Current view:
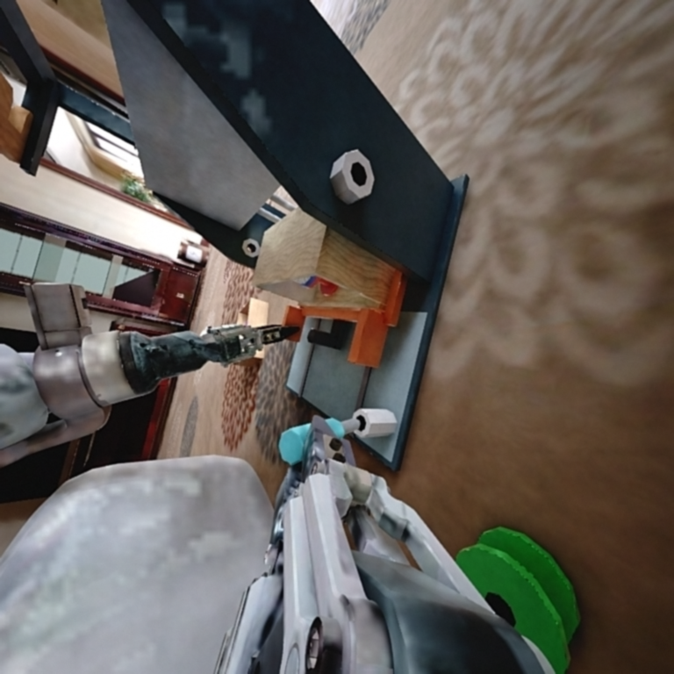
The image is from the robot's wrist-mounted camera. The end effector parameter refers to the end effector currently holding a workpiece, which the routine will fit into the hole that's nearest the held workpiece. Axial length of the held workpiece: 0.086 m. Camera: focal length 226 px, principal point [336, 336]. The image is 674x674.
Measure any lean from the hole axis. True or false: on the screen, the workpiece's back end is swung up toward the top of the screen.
False

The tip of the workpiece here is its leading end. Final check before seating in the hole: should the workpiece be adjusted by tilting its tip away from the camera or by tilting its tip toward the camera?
It should be adjusted by tilting its tip 21° toward the camera.

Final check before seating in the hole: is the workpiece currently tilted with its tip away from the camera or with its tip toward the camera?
It is tilted with its tip 21° away from the camera.
